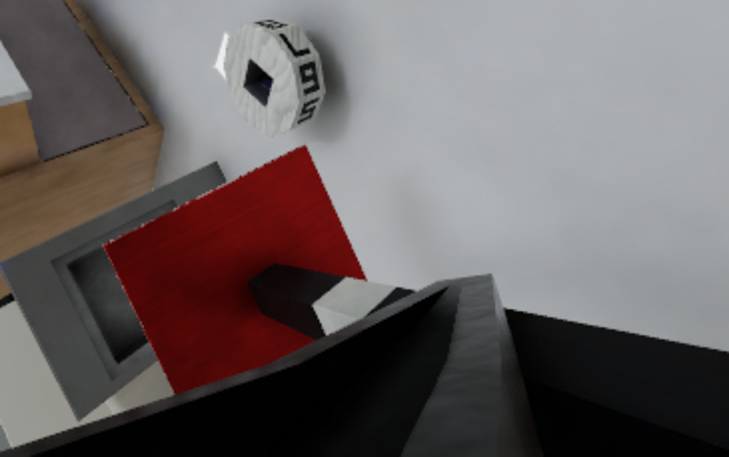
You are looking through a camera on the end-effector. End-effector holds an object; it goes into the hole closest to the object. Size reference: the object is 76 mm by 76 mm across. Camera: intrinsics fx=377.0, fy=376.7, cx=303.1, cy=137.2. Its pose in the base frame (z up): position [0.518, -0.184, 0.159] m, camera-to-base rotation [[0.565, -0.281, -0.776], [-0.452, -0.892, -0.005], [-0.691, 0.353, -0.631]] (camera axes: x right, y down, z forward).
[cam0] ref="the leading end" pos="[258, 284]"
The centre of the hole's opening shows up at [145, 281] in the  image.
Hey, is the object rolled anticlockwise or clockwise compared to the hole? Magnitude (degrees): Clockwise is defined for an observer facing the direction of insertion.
1 degree clockwise
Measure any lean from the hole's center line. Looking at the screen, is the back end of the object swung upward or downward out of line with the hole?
downward
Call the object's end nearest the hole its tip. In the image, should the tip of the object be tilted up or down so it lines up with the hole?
down
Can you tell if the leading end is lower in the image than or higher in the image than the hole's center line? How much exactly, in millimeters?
1 mm higher
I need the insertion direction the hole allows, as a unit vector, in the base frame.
[-1.00, 0.00, 0.00]
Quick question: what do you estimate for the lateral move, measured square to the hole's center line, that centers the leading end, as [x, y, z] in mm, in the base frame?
[0.0, -4.8, -4.6]
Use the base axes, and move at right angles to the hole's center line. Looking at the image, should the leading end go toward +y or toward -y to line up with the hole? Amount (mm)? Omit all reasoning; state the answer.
5 mm -y
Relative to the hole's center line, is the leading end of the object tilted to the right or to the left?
right
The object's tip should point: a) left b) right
a
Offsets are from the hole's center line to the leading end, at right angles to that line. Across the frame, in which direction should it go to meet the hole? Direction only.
right
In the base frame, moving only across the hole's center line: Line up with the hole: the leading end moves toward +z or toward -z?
-z
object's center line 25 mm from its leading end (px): [291, 295]
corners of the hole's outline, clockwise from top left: [66, 264], [169, 210], [212, 295], [117, 364]
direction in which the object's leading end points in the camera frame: [-0.50, 0.19, 0.84]
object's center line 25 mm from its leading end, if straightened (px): [297, 286]
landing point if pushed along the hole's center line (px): [137, 279]
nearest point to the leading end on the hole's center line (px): [274, 288]
